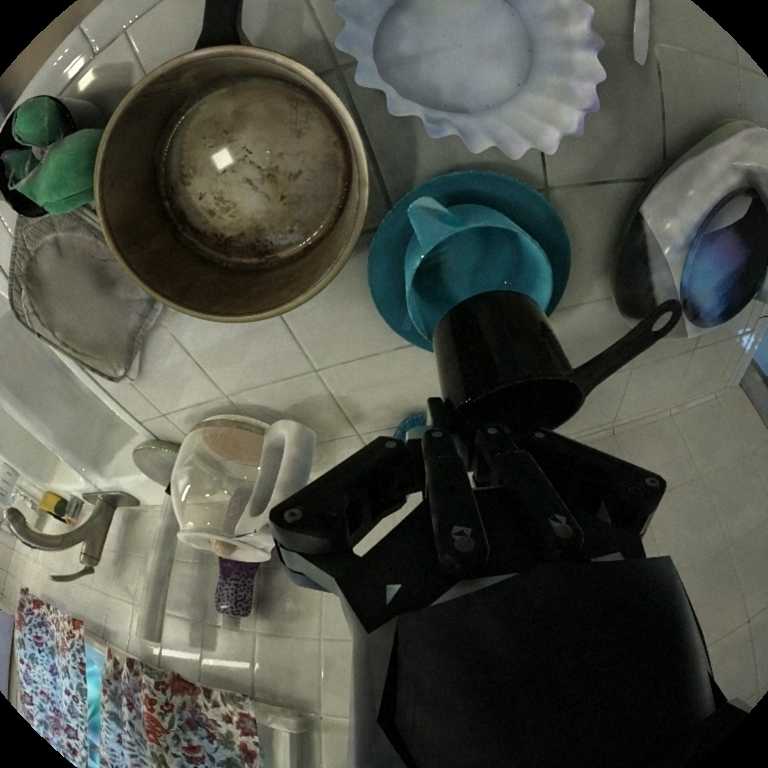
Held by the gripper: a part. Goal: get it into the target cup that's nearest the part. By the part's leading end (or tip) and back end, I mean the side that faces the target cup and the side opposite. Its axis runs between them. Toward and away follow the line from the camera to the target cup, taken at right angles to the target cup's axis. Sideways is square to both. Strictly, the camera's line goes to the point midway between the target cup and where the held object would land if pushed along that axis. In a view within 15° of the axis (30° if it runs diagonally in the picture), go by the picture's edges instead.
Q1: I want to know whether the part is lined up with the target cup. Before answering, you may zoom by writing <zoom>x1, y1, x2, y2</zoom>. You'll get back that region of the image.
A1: <zoom>320, 140, 680, 500</zoom>
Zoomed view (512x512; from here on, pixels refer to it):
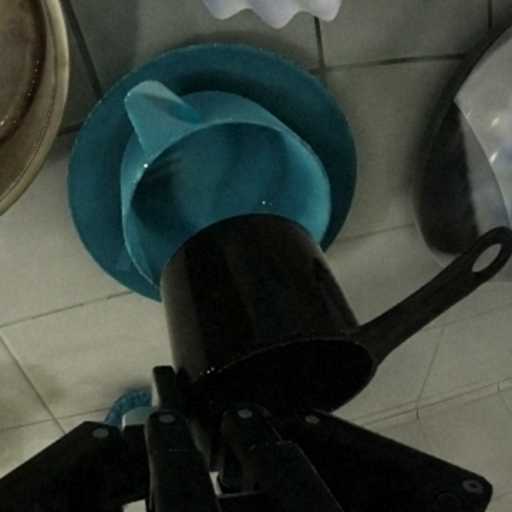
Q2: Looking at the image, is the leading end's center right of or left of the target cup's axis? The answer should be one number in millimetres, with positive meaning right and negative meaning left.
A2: -5.8
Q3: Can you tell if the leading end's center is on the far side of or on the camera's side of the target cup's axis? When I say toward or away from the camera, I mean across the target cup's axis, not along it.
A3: Far side
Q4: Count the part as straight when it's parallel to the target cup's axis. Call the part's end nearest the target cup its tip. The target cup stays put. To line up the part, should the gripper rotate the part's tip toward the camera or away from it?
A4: Rotate the tip 10° away from the camera.
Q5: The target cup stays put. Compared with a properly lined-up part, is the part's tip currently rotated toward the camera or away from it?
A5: The tip is rotated 10° toward the camera.
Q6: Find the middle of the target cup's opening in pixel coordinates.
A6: x=232, y=221
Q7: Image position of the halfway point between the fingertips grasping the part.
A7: x=179, y=390
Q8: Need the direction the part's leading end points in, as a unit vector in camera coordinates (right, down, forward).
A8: [-0.08, -0.83, 0.55]
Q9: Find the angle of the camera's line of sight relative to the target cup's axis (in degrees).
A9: 36
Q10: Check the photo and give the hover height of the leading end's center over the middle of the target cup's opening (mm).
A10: 14.3
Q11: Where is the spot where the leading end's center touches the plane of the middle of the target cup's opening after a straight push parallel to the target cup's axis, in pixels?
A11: x=231, y=251
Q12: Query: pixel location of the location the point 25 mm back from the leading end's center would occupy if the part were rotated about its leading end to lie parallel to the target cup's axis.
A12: x=255, y=310
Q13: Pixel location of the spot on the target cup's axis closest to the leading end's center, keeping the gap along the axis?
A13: x=241, y=240
